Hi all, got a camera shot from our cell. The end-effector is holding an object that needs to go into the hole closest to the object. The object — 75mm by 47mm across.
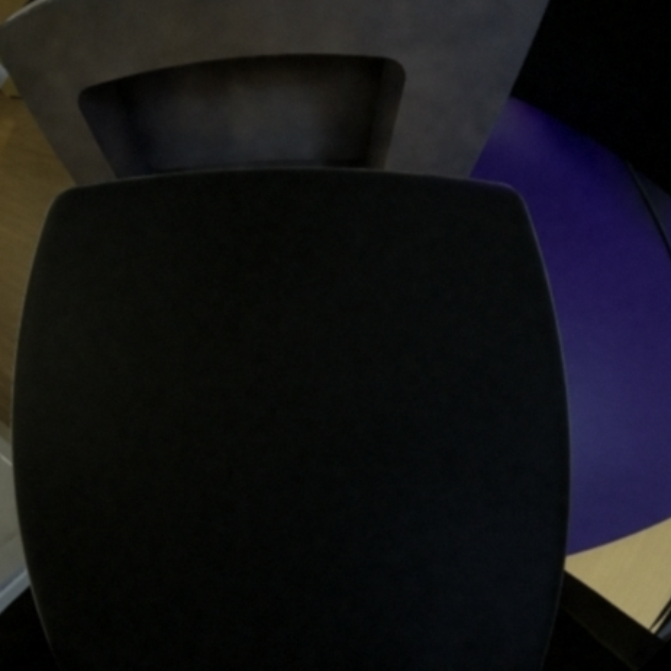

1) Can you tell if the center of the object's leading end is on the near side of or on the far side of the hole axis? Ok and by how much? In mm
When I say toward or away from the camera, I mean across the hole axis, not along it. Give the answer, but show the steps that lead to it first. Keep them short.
Leading end at (286, 237), hole at (239, 143)
Gap along the axis ≈ 31.1 mm
Pushed straight in, it lands at (287, 135)
Its miss has a component of 11.1 px to the near side
Scale that way ≈ 3.07 px/mm
Offset = 11.1 / 3.07 = 3.6 mm
=> Near side, 3.6 mm

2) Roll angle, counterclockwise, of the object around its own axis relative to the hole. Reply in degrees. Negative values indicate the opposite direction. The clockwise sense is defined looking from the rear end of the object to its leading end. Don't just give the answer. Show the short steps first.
Across its leading end, its midline runs from (113, 244) to (461, 240)
Matched to the hole, that would run from (116, 247) to (463, 238)
So it's rolled about 2° clockwise
=> -2

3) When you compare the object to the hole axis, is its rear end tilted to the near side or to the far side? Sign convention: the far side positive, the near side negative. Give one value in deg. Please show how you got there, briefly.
If it were straight, the object would be seen about 55° from end-on
It's seen about 61° from end-on
Its rear end leans 61 - 55 = 6° to the far side, so its leading end points to the near side
=> +6

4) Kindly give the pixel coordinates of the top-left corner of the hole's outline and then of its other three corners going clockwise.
(71, 92), (409, 60), (375, 202), (137, 214)

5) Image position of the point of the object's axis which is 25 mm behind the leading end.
(287, 371)

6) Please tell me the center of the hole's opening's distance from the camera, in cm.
8.8 cm

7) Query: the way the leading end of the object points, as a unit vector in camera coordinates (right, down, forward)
[-0.04, -0.95, 0.31]

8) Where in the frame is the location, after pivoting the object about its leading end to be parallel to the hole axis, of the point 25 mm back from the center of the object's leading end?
(287, 368)
